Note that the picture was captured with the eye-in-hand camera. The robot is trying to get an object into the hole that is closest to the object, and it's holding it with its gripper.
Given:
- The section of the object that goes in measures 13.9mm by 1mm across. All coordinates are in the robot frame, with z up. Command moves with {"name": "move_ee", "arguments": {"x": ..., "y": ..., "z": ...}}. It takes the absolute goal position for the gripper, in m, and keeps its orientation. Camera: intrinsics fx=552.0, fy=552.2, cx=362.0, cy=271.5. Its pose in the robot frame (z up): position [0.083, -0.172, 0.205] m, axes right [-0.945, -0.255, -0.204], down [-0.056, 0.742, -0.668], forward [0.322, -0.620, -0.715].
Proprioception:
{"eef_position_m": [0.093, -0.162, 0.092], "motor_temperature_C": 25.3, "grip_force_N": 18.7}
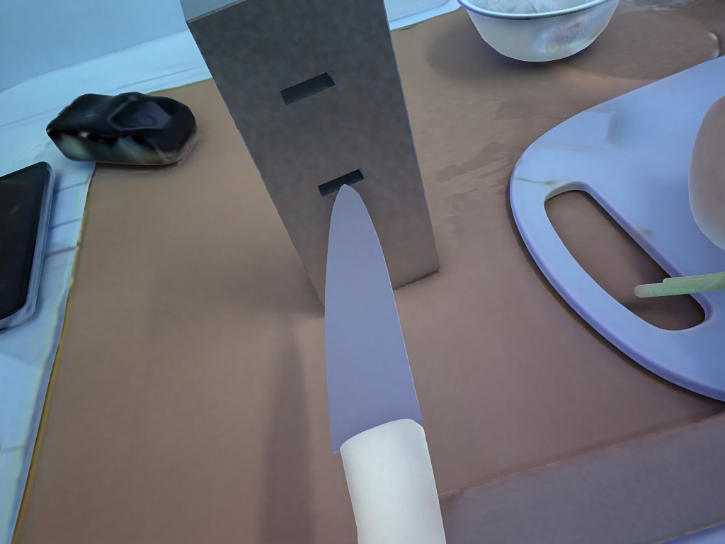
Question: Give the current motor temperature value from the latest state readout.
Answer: 25.3 C

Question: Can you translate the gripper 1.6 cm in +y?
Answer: {"name": "move_ee", "arguments": {"x": 0.093, "y": -0.146, "z": 0.092}}

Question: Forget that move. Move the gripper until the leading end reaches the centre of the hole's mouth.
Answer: {"name": "move_ee", "arguments": {"x": 0.101, "y": -0.176, "z": 0.082}}
